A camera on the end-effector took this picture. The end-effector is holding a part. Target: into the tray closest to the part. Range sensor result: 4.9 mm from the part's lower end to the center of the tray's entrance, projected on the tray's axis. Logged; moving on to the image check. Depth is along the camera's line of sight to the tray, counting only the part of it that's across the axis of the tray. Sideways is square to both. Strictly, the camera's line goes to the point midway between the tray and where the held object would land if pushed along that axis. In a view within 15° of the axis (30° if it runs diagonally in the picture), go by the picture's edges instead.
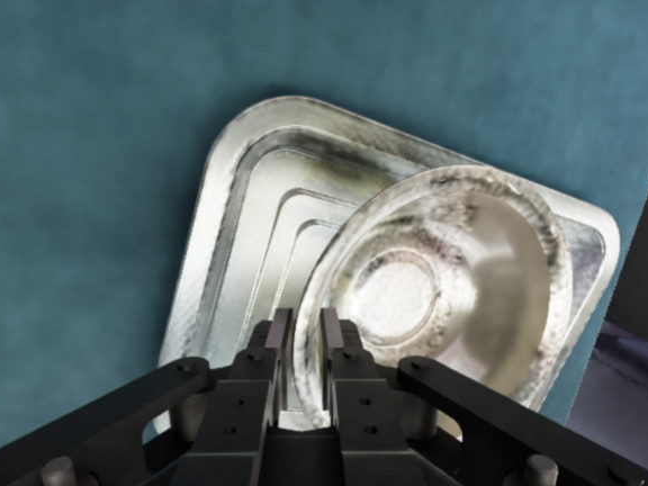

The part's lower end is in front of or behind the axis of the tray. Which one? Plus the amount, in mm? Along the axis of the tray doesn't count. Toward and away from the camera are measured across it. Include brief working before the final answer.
Leading end at x=394, y=299, tray at x=414, y=330
Gap along the axis ≈ 4.9 mm
Pushed straight in, it lands at x=389, y=295
Its miss has a component of 42.4 px toward the viewer
Scale that way ≈ 1.5 px/mm
Offset = 42.4 / 1.5 = 28.3 mm
=> in front, 28.3 mm
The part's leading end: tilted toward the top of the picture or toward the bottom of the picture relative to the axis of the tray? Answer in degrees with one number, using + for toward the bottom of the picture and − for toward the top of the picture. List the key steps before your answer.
Leading end at x=394, y=299
30 mm back along its center line: x=429, y=321
If it were straight, that would be at x=426, y=328
The difference has a component of 7.5 px toward the top of the picture
At about 2.34 px/mm, that's 7.5 / 2.34 = 3.2 mm
Its tail end leans asin(3.2 / 30) = 6° that way, so its leading end points toward the bottom of the picture
=> 6
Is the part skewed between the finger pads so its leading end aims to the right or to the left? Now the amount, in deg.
left, 19°
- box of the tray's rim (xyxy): [166, 109, 619, 452]
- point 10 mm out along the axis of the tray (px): x=424, y=340
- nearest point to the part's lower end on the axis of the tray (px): x=419, y=335
